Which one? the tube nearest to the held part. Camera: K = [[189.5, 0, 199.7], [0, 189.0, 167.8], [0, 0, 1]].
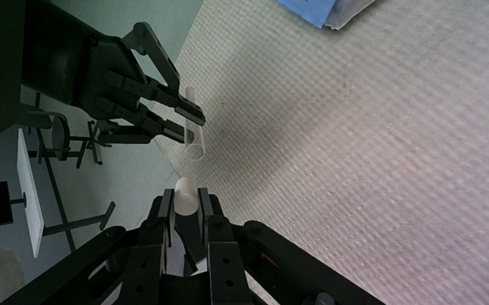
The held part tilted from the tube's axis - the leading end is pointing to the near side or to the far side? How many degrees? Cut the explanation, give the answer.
far side, 14°
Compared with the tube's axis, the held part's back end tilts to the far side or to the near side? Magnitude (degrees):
near side, 14°
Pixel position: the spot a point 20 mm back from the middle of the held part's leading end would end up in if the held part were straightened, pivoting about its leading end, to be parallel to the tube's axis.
(186, 202)
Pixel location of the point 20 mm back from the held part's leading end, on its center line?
(185, 197)
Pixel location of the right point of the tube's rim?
(204, 152)
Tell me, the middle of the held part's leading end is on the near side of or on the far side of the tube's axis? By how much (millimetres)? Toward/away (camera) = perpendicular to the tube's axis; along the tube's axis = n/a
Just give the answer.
far side, 10 mm
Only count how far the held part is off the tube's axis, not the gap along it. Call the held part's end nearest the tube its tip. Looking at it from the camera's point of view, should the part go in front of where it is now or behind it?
front
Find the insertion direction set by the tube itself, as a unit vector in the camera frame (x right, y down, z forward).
[-0.07, -0.62, 0.78]
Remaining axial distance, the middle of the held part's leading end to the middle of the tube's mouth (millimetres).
34 mm
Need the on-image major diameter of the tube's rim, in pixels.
18 px
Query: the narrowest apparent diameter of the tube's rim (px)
15 px
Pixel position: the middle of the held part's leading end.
(185, 185)
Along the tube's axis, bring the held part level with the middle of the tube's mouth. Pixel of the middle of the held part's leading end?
(185, 161)
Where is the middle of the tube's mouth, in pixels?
(195, 152)
